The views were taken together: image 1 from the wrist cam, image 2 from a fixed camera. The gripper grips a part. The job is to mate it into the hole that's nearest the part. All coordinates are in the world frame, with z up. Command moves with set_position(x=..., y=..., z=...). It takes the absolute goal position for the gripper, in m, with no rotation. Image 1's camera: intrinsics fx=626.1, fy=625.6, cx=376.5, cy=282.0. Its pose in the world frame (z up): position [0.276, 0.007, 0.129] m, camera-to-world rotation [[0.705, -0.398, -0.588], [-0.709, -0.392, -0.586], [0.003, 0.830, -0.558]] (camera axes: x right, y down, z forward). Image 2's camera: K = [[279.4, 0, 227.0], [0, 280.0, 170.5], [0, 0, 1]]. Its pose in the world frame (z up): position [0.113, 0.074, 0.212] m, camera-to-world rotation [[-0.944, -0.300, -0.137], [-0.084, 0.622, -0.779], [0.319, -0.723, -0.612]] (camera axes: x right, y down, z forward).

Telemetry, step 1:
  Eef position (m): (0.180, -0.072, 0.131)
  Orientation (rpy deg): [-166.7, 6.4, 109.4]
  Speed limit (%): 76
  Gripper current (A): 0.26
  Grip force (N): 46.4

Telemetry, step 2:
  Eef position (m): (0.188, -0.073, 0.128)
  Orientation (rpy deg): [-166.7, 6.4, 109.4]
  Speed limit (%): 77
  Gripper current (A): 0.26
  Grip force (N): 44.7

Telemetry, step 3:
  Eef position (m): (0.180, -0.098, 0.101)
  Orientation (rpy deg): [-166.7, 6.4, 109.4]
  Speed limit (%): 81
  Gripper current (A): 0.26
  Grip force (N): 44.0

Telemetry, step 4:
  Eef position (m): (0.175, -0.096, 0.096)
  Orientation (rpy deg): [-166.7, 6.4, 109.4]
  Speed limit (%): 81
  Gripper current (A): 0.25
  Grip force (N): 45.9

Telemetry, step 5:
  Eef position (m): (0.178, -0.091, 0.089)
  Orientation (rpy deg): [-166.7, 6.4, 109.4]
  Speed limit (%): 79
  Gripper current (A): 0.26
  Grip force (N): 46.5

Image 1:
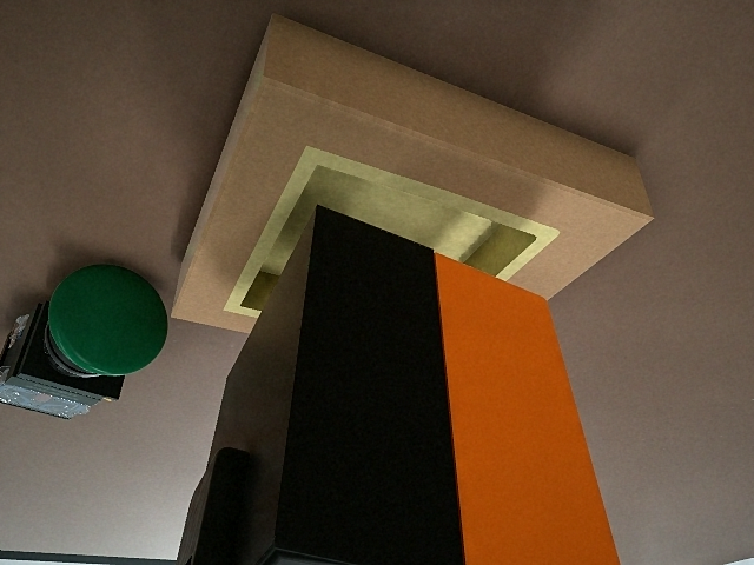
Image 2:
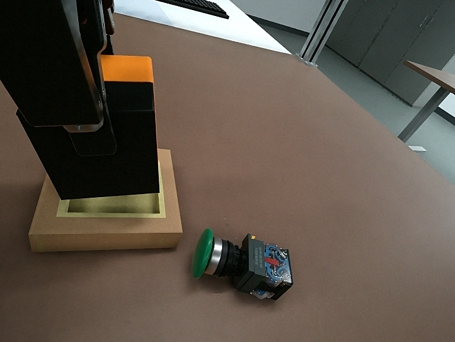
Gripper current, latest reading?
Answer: 0.26 A
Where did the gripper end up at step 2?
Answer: (0.188, -0.073, 0.128)
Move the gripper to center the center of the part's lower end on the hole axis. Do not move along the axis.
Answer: set_position(x=0.176, y=-0.094, z=0.089)
